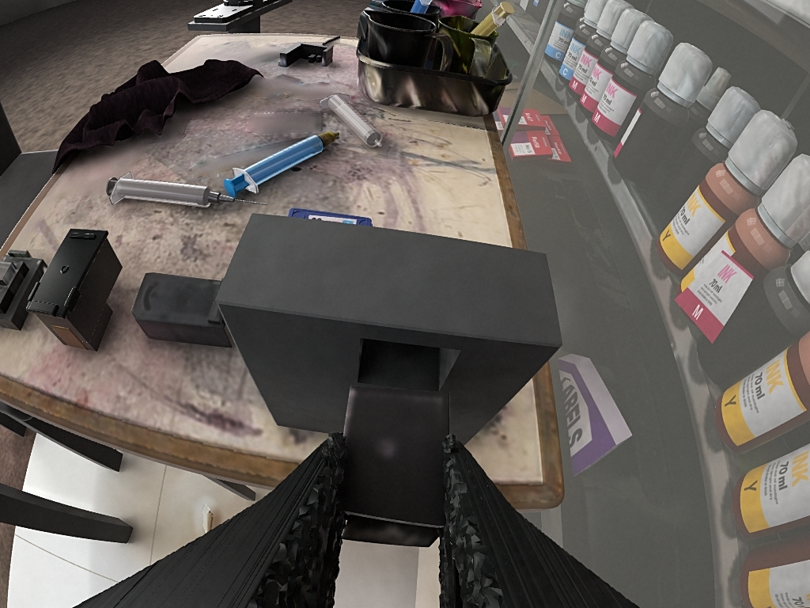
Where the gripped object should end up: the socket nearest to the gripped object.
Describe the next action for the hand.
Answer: Roll the gripped object 8 degrees clockwise, as seen from its rear end. Move the gripped object 0.20 cm nearer to the camera. Then guide it straight in.
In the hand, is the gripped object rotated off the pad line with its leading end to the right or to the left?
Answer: Right
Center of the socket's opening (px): x=404, y=368
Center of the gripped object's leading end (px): x=400, y=406
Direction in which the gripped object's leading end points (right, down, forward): [0.08, -0.83, 0.56]
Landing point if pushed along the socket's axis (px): x=403, y=371
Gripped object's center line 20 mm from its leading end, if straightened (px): x=395, y=477
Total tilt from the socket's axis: 1 degree
